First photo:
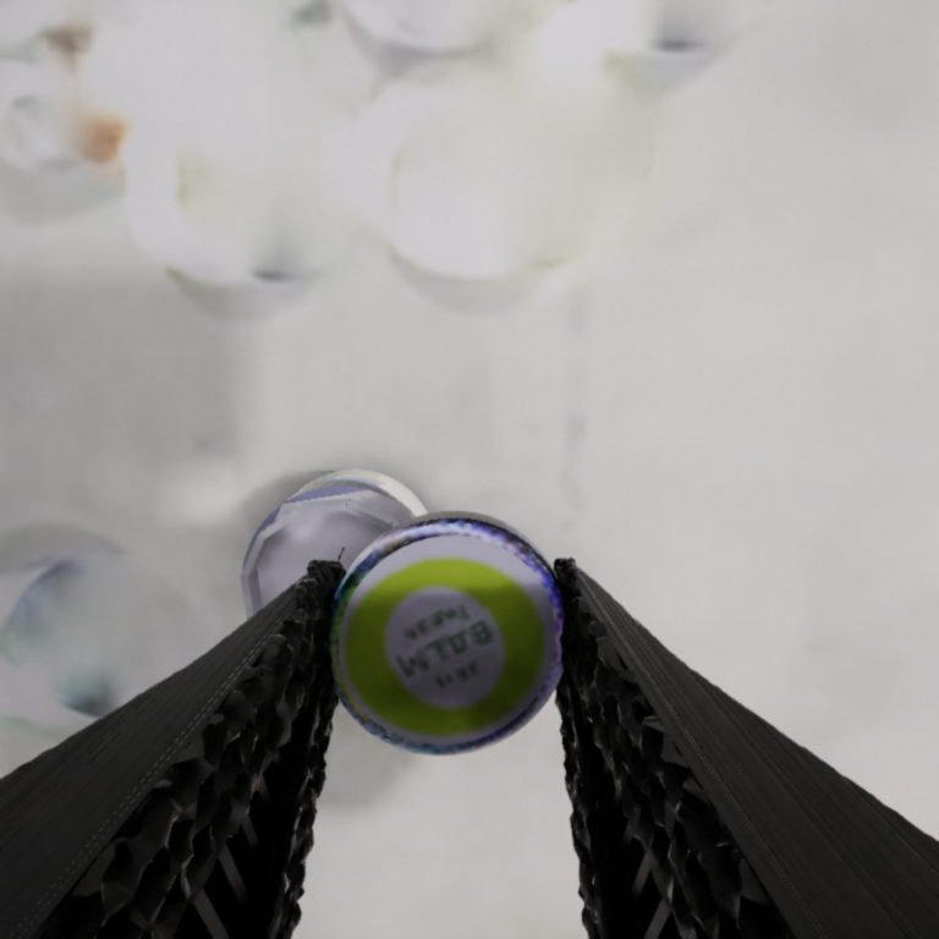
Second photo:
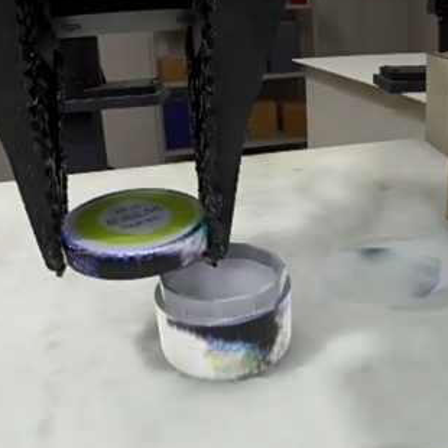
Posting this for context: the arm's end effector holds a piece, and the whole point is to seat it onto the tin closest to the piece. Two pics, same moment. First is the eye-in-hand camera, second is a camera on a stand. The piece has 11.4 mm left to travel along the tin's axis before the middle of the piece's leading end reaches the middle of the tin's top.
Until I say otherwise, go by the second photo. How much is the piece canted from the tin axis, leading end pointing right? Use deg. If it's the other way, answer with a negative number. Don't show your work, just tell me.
-1
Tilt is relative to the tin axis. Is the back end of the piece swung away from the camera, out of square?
No
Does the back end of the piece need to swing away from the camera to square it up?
Yes
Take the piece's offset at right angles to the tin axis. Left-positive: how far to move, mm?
-22.5 mm
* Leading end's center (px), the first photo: (447, 626)
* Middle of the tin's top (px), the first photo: (332, 591)
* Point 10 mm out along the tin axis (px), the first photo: (320, 615)
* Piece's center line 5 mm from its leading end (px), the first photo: (447, 638)
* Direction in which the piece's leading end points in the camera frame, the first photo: [-0.02, -0.12, 0.99]
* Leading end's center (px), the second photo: (136, 239)
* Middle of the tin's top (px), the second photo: (221, 268)
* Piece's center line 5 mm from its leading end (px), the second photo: (134, 223)
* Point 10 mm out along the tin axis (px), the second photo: (219, 236)
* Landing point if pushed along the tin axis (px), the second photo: (141, 276)
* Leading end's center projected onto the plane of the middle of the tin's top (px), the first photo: (448, 598)
